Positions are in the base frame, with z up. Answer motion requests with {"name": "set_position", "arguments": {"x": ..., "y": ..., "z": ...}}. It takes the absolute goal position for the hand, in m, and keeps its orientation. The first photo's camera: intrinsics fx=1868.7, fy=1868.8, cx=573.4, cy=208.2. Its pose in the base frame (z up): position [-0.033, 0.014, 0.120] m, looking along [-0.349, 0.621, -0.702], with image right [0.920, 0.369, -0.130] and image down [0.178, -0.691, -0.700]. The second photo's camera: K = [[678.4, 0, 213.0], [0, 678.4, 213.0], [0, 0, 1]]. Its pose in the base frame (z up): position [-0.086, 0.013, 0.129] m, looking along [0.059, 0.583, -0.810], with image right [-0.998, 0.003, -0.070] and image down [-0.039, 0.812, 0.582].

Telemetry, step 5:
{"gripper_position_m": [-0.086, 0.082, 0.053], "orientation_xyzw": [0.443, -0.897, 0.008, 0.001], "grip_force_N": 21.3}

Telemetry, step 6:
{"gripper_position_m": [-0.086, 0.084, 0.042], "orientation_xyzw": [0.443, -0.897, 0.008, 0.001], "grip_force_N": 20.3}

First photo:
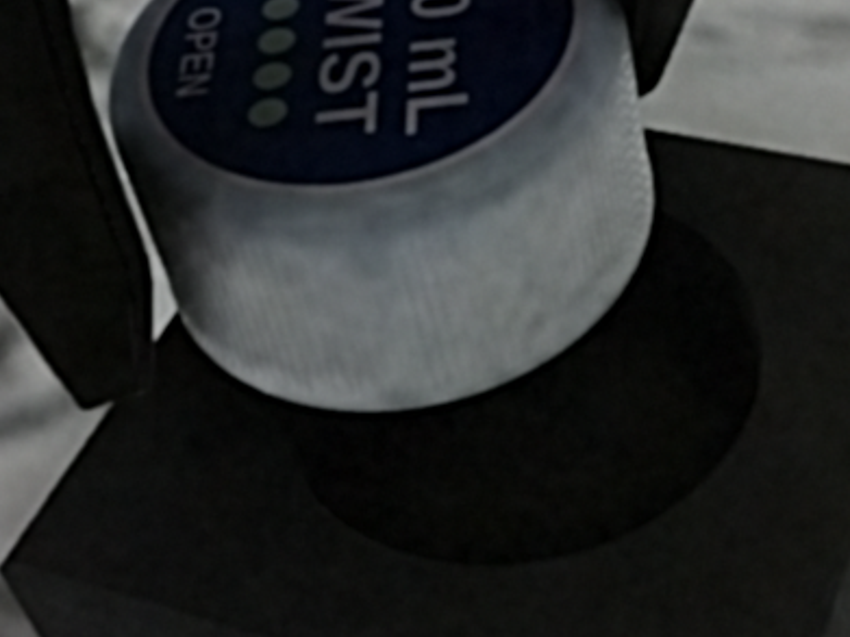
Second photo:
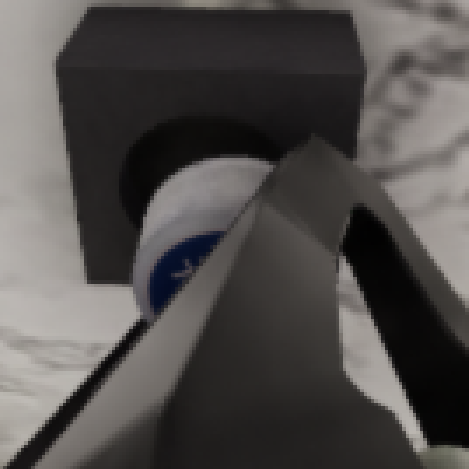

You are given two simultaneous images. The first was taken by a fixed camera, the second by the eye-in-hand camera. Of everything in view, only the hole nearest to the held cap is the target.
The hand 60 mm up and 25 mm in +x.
{"name": "set_position", "arguments": {"x": -0.061, "y": 0.084, "z": 0.102}}
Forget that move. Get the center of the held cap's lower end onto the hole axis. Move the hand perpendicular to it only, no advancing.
{"name": "set_position", "arguments": {"x": -0.080, "y": 0.084, "z": 0.042}}
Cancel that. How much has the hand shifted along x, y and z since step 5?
[0.000, 0.002, -0.011]
